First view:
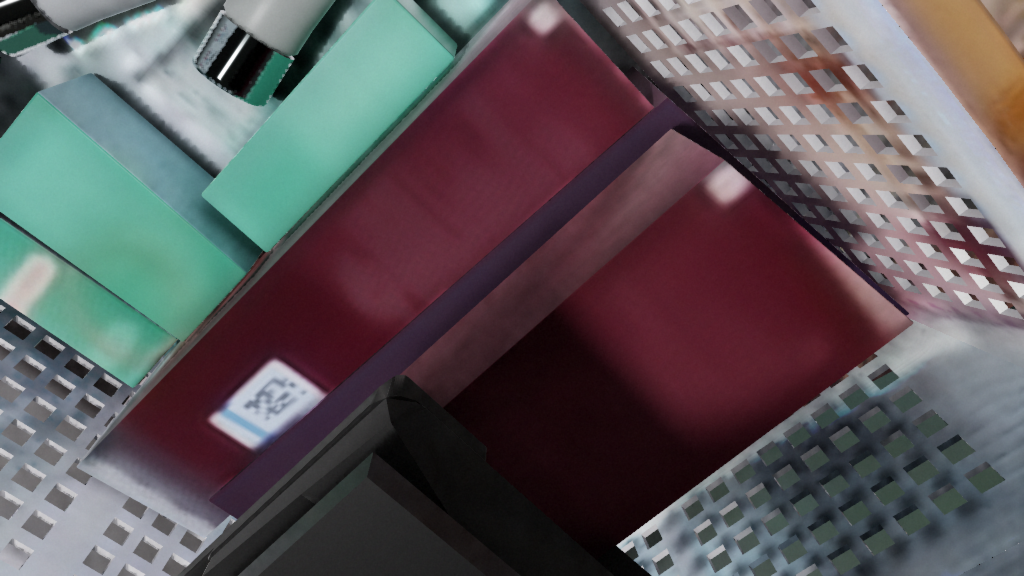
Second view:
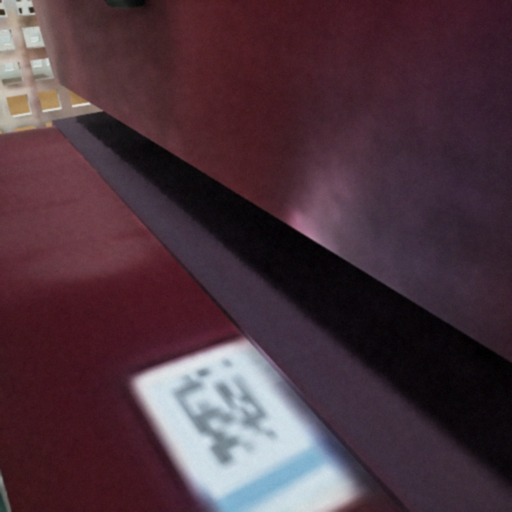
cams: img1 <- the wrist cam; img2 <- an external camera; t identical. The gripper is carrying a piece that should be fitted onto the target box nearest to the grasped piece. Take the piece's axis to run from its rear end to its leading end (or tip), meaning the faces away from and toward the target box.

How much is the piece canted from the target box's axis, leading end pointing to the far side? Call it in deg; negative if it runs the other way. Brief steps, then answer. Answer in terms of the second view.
Leading end at x=276, y=118
20 mm back along its center line: x=267, y=28
If it were straight, that would be at x=278, y=27
The difference has a component of 0.2 px to the near side
At about 0.71 px/mm, that's 0.2 / 0.71 = 0.3 mm
Its rear end leans asin(0.3 / 20) = 1° that way, so its leading end points to the far side
Answer: 1
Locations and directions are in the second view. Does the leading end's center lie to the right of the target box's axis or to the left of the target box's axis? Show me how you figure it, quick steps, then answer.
Leading end at x=276, y=118, target box at x=254, y=206
Gap along the axis ≈ 23.5 mm
Pushed straight on, it lands at x=273, y=209
Its miss has a component of 19.9 px right
Scale that way ≈ 3.89 px/mm
Offset = 19.9 / 3.89 = 5.1 mm
Answer: Right
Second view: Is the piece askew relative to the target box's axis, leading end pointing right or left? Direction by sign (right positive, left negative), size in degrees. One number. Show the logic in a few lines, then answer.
Leading end at x=276, y=118
20 mm back along its center line: x=267, y=28
If it were straight, that would be at x=278, y=27
The difference has a component of 11.3 px left
At about 4.61 px/mm, that's 11.3 / 4.61 = 2.5 mm
Its rear end leans asin(2.5 / 20) = 7° that way, so its leading end points right
Answer: 7
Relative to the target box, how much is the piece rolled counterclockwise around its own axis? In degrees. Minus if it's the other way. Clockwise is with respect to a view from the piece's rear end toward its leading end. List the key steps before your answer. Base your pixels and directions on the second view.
Across its leading end, its midline runs from x=168, y=151 to x=367, y=90
Matched to the target box, that would run from x=167, y=151 to x=368, y=91
So it's rolled about 1° counterclockwise
Answer: 1
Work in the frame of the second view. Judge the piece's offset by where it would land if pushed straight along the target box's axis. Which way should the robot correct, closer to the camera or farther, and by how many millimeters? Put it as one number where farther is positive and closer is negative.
+1.9 mm
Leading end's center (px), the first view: x=475, y=424
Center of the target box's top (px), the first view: x=478, y=369
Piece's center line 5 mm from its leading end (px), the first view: x=475, y=432
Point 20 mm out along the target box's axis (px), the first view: x=478, y=403
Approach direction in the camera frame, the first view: [-0.03, -0.43, 0.90]
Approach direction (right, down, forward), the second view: [-0.01, 0.87, 0.50]
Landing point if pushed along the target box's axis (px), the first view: x=476, y=382
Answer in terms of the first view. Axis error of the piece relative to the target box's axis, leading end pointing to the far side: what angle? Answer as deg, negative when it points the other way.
7
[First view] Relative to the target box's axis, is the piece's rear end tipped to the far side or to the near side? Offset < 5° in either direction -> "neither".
Near side
